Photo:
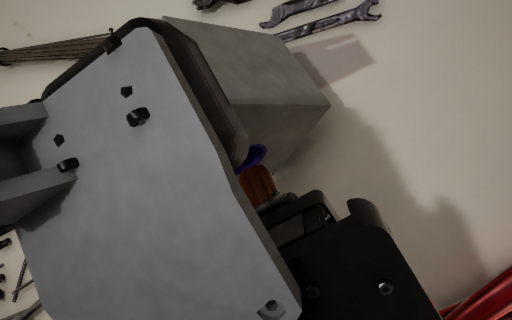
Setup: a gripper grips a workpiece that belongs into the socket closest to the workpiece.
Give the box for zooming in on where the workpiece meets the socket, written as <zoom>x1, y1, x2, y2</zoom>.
<zoom>200, 110, 300, 210</zoom>
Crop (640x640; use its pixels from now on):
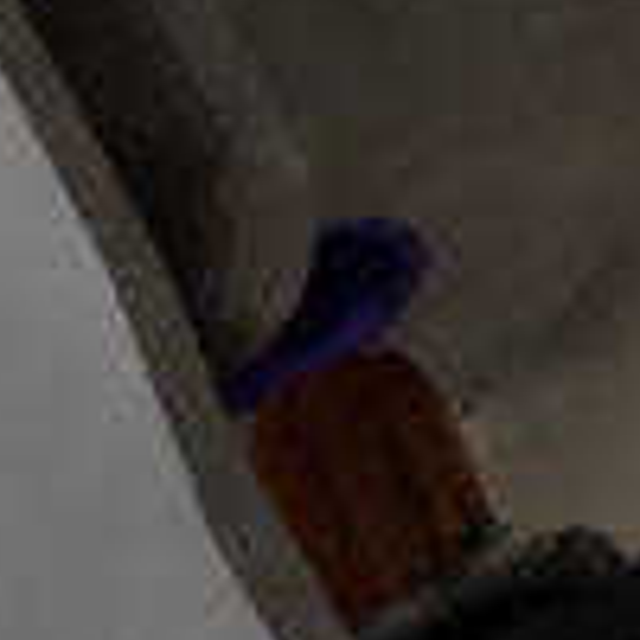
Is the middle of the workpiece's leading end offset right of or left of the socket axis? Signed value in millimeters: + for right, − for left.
0.8
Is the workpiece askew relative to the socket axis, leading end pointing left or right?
right
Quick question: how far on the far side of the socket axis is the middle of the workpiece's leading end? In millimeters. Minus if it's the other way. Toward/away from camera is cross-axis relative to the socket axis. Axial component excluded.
4.3
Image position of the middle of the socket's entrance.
(280, 325)
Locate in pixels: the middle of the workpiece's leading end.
(334, 398)
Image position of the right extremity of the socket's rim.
(404, 251)
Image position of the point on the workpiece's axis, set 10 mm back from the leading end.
(379, 502)
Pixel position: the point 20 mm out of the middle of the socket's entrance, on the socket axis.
(397, 522)
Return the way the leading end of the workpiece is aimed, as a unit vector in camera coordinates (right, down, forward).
[-0.36, -0.83, 0.42]
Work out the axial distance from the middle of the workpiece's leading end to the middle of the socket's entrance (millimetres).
6.2
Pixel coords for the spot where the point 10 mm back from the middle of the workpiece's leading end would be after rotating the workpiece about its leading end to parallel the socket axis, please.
(392, 495)
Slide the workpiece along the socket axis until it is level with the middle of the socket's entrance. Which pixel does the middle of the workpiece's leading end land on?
(300, 339)
